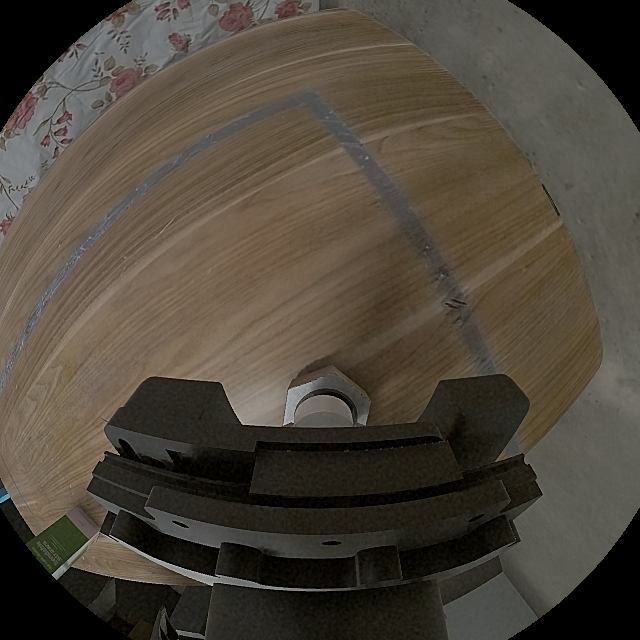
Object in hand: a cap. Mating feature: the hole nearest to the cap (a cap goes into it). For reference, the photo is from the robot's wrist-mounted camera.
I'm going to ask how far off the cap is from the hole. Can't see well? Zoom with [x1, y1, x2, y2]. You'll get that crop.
[250, 330, 380, 460]
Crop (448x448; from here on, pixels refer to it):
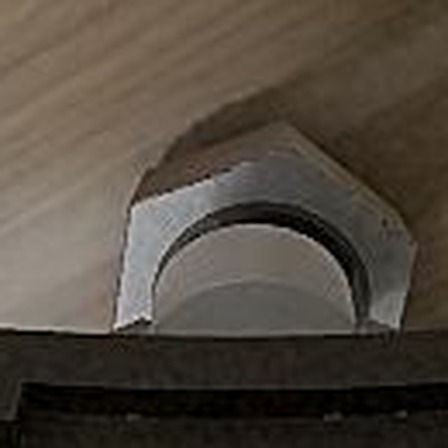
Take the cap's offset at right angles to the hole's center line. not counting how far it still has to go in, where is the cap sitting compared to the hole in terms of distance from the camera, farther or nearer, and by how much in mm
nearer, 5.8 mm
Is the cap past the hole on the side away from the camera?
No
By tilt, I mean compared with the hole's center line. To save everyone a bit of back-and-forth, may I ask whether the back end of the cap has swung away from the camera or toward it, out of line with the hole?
Away
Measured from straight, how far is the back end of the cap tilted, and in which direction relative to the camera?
13°, away from the camera
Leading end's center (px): [252, 308]
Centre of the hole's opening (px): [261, 305]
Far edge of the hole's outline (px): [265, 392]
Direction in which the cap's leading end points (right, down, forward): [-0.01, -0.22, 0.98]
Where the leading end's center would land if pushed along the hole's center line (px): [251, 280]
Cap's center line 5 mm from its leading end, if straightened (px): [252, 317]
